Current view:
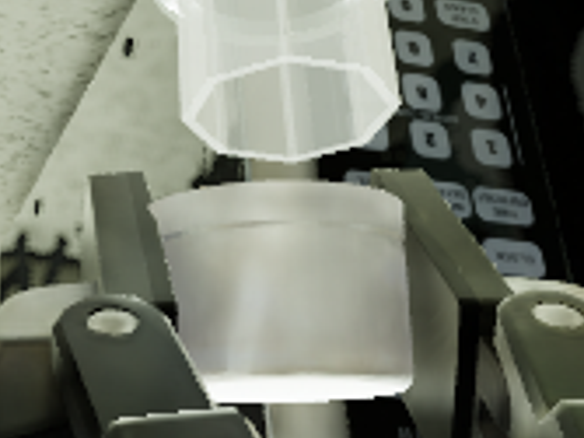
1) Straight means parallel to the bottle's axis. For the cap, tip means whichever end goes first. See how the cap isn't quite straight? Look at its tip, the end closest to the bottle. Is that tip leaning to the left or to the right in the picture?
Right
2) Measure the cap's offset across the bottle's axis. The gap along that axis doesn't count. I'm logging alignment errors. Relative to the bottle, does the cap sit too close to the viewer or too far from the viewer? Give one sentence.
It sits too far from the viewer.
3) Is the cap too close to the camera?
No.
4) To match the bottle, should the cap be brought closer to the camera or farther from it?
Closer
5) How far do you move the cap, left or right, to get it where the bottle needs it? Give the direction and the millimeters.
3 mm right
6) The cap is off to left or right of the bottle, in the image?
Left
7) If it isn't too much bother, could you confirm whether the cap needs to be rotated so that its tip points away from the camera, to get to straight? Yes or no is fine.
Yes
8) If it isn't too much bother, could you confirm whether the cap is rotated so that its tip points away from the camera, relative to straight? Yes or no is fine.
No
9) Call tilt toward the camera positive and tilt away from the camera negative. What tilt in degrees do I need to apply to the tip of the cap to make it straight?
-15°
